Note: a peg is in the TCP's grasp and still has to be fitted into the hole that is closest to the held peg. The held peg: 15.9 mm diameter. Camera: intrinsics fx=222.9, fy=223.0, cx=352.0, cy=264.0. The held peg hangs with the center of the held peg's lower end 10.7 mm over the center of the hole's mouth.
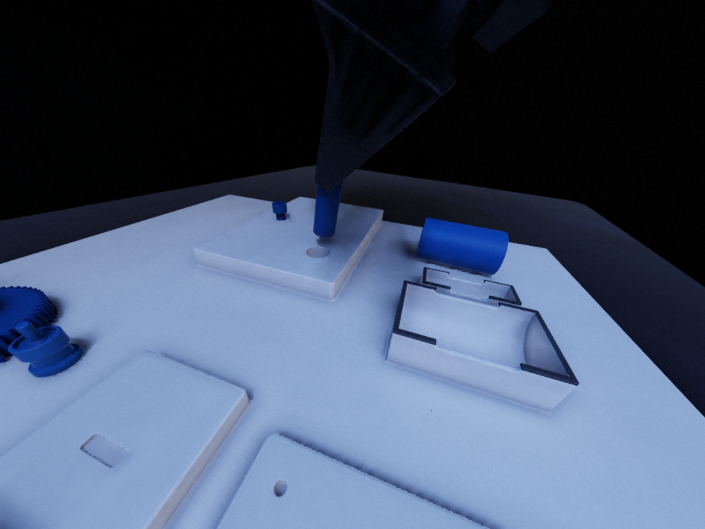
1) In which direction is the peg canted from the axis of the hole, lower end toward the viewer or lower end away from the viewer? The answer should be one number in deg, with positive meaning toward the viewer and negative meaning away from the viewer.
-4
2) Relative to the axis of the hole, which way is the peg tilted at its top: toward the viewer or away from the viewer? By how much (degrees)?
4° toward
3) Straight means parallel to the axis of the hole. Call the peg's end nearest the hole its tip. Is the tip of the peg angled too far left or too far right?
Too far left
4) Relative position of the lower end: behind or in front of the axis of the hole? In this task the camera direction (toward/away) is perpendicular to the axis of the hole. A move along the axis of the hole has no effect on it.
Behind
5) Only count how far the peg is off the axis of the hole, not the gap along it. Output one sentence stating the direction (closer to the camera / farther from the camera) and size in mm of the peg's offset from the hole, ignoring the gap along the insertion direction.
The peg is 9.9 mm farther from the camera.
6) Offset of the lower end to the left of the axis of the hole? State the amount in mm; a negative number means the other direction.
-4.5
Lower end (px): (324, 232)
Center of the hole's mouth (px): (318, 251)
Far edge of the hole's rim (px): (318, 246)
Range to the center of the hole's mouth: 16.1 cm
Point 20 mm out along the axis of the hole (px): (317, 225)
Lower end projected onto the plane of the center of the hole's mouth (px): (324, 245)
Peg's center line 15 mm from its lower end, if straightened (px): (323, 212)
